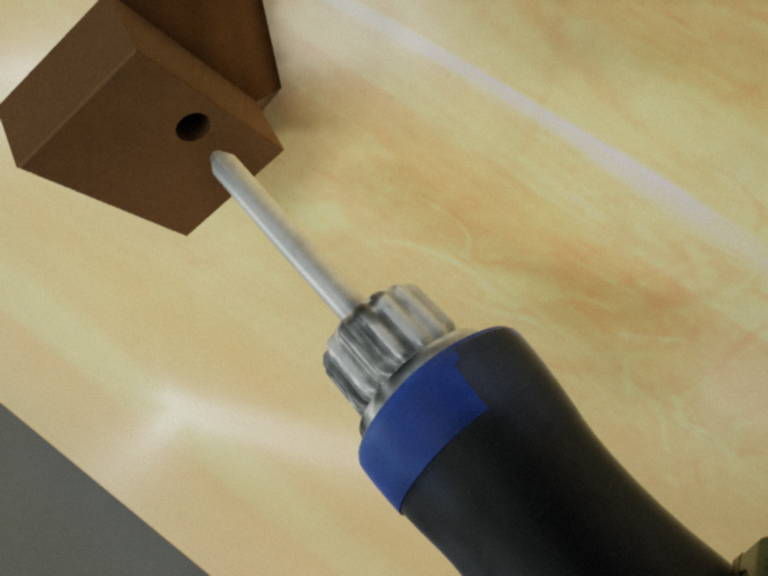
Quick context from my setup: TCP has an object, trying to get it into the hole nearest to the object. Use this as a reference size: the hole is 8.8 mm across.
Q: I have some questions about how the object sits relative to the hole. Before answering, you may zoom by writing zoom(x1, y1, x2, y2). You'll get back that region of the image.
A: zoom(120, 20, 360, 260)
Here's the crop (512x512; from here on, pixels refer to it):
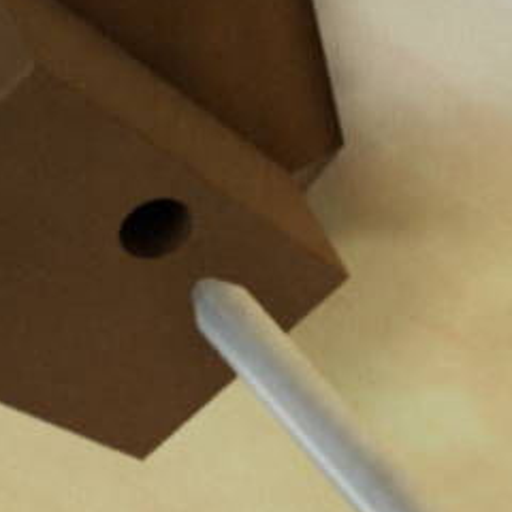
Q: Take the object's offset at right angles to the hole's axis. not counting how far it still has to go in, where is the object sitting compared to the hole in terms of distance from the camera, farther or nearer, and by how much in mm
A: nearer, 4.2 mm
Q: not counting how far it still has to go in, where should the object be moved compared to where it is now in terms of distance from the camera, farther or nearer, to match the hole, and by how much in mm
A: farther, 4.2 mm
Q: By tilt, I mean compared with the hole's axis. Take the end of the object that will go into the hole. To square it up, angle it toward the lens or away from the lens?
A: Toward the lens
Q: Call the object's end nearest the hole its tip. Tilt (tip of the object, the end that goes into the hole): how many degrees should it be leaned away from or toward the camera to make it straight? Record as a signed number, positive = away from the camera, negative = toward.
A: -2°
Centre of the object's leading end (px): [205, 289]
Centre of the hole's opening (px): [156, 229]
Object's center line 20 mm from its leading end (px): [302, 405]
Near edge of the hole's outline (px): [143, 203]
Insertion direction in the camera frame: [-0.46, -0.77, 0.44]
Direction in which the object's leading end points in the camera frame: [-0.60, -0.67, 0.44]
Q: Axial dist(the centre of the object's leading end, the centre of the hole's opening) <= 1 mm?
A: No
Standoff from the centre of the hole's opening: 14.6 mm
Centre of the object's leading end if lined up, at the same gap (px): [202, 319]
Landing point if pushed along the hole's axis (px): [158, 198]
